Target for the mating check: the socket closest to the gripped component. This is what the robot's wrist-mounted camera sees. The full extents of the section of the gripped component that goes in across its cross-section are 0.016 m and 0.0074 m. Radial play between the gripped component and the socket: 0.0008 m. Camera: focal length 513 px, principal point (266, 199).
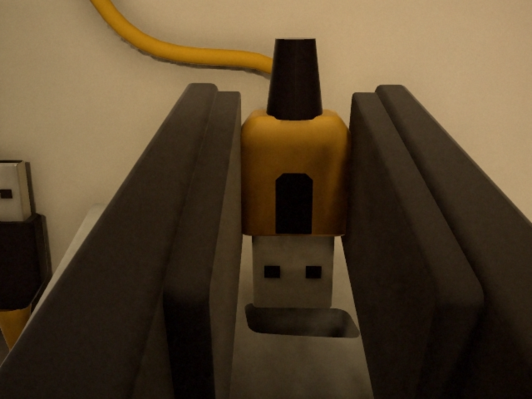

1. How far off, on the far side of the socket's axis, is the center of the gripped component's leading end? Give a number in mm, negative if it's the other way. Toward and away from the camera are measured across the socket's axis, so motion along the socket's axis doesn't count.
0.2
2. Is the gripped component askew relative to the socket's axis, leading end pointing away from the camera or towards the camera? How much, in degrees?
4 degrees away
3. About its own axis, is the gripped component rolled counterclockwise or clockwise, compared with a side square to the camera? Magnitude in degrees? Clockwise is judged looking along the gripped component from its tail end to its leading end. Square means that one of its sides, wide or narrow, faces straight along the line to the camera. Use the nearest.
1 degree counterclockwise
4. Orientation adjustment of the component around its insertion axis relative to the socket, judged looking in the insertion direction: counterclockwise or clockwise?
counterclockwise
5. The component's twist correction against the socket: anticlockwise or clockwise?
The twist correction is anticlockwise.
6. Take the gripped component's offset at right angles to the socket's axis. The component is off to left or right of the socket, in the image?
Left
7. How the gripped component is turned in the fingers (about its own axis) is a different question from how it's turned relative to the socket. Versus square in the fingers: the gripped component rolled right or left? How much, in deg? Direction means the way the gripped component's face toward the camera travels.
1 degree left
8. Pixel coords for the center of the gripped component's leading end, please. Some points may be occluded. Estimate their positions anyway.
(292, 300)
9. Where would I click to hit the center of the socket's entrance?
(301, 320)
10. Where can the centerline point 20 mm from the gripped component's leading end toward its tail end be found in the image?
(293, 178)
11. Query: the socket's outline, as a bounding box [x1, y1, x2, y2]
[243, 302, 363, 339]
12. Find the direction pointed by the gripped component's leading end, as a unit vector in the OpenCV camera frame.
[0.01, 0.94, 0.34]
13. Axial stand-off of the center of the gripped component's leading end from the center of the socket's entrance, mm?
2.9 mm
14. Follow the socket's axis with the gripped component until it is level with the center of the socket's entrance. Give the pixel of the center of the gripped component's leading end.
(289, 316)
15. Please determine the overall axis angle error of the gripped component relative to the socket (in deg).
9
